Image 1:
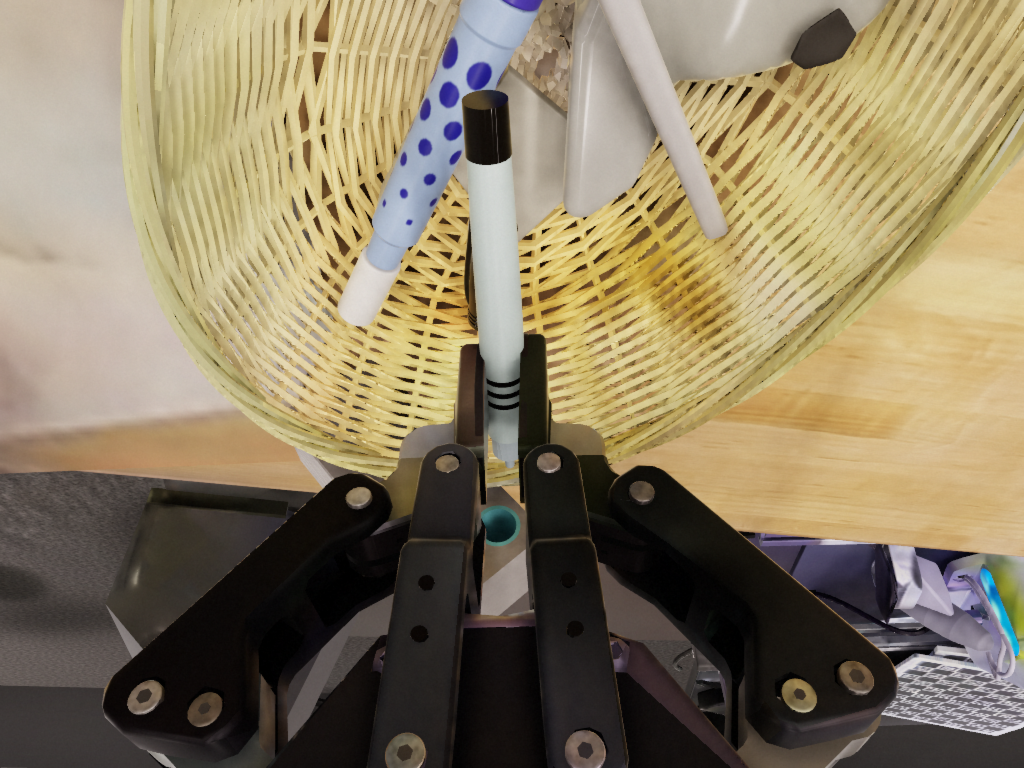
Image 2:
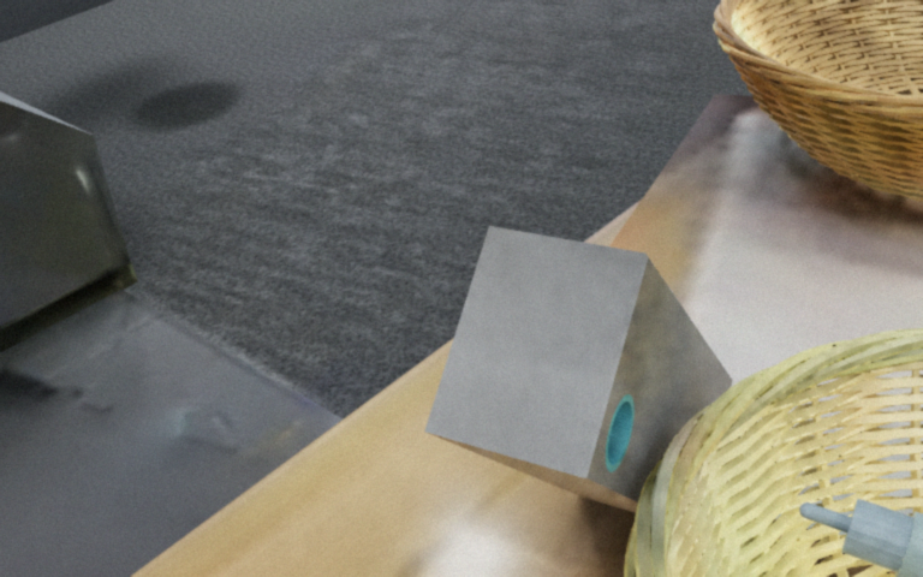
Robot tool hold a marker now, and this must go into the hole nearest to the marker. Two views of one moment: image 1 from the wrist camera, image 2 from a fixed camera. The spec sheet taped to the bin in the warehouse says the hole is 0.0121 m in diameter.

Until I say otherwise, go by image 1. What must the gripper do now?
Swing the marker's tail end 6° toward the viewer, pivoting on its leading end. Shift the marker 5.3 mm to the left and 0.6 mm toward the viewer. Then push it straight in.
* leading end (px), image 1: (510,466)
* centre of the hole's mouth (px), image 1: (497,525)
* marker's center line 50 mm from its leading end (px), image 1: (501,336)
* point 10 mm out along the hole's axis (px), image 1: (496,510)
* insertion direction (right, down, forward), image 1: [0.03, 0.63, 0.78]
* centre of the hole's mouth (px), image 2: (620,433)
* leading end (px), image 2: (799,507)
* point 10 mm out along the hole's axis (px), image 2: (672,447)
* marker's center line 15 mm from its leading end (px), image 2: (893,540)
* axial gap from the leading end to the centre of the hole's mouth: 33.8 mm
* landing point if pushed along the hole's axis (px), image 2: (609,455)
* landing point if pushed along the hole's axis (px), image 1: (513,522)

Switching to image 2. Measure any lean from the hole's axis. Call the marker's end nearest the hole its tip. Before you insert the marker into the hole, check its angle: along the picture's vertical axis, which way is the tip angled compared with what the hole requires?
Up

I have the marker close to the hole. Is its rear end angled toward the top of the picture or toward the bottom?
Bottom
